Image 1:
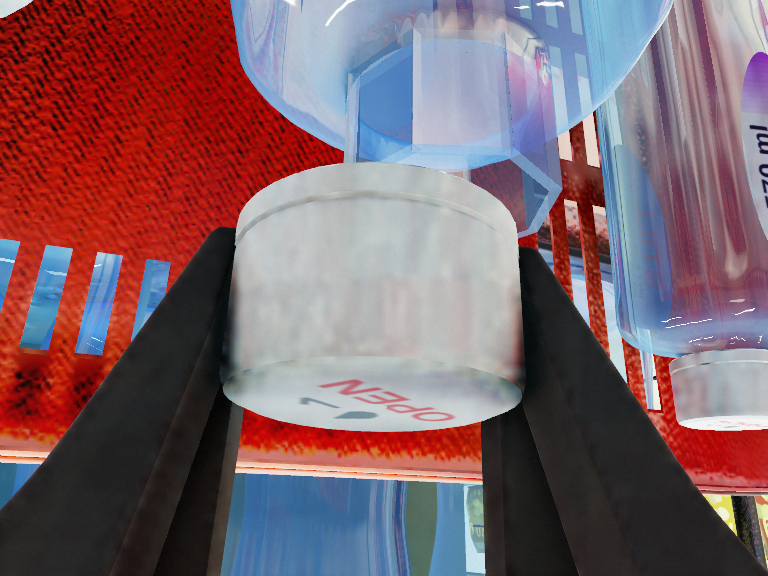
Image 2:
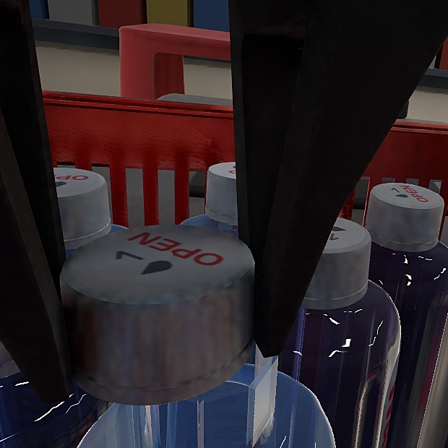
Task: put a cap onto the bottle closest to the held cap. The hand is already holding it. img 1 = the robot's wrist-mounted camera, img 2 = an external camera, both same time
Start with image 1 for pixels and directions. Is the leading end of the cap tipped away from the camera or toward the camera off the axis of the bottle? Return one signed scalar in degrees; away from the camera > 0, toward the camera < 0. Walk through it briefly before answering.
If it were straight, the cap would be seen about 63° from end-on
It's seen about 61° from end-on
Its rear end leans 63 - 61 = 2° toward the camera, so its leading end points away from the camera
Final answer: +2
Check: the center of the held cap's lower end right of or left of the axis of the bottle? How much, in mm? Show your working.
Leading end at (377, 241), bottle at (447, 208)
Gap along the axis ≈ 4.7 mm
Pushed straight on, it lands at (378, 206)
Its miss has a component of 69.0 px left
Scale that way ≈ 8.28 px/mm
Offset = 69.0 / 8.28 = 8.3 mm
Final answer: 8.3 mm left
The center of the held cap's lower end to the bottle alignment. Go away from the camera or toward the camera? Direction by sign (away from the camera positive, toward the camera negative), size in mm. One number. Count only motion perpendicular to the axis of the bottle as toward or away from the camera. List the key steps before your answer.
Image 1: leading end at (377, 241), bottle at (447, 208)
Image 2: leading end at (167, 345), bottle at (211, 354)
Let g be the gap along the axis, d the offset away from image 1's camera, and s the offset to the right in image 1
s ≈ -8.3 mm
In image 1 it looks 3.6 mm out along the axis: 0.86 g + 0.51 d + 0.03 s = 3.6
In image 2 it looks 2.3 mm out along the axis: 0.78 g - 0.6 d + 0.19 s = 2.3
Solving: g = 4.7 mm, d = -0.4 mm
Final answer: +0.4
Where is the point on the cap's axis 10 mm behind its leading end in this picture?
(375, 320)
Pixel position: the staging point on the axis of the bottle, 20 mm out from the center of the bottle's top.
(451, 369)
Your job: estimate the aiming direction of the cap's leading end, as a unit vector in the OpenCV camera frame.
[0.02, -0.91, 0.41]
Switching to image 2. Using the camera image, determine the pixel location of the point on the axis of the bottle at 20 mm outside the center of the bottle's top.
(212, 269)
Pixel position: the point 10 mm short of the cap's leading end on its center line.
(165, 301)
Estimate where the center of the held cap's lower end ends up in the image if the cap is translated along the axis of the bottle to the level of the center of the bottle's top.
(168, 365)
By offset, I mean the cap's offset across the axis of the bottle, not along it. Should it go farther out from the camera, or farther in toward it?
Farther out from the camera, 1.8 mm.
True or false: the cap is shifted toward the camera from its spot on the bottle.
True
